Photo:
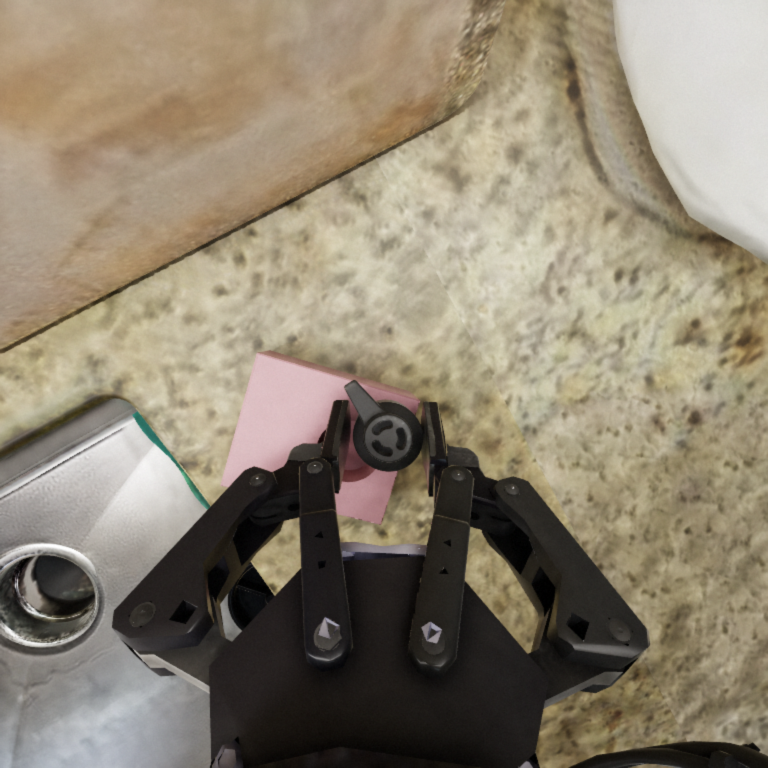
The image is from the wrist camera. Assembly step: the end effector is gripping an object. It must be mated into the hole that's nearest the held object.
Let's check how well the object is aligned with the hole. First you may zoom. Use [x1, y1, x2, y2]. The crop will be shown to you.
[290, 290, 520, 520]
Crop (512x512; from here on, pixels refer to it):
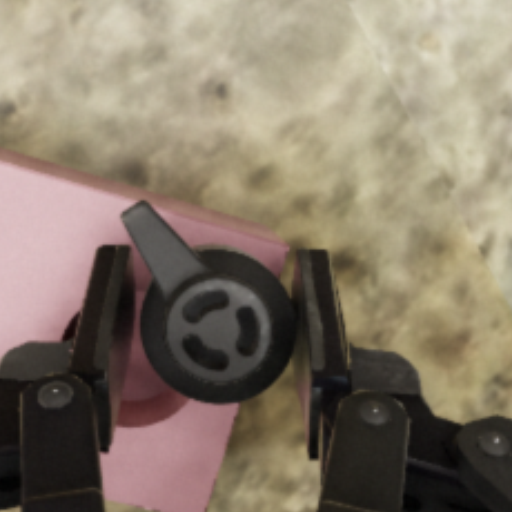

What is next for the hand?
Tilt the object's back end 8° further from the camera, pivoting on its leading end. Shift the object 0.0204 m to the left and 0.0066 m further from the camera. Then guide it straight in.
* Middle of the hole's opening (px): [131, 359]
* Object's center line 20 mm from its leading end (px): [219, 322]
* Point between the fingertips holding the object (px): [213, 283]
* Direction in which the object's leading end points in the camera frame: [-0.04, 0.02, 1.00]
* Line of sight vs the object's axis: 6°
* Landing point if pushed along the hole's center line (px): [212, 308]
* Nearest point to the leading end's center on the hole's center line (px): [132, 363]
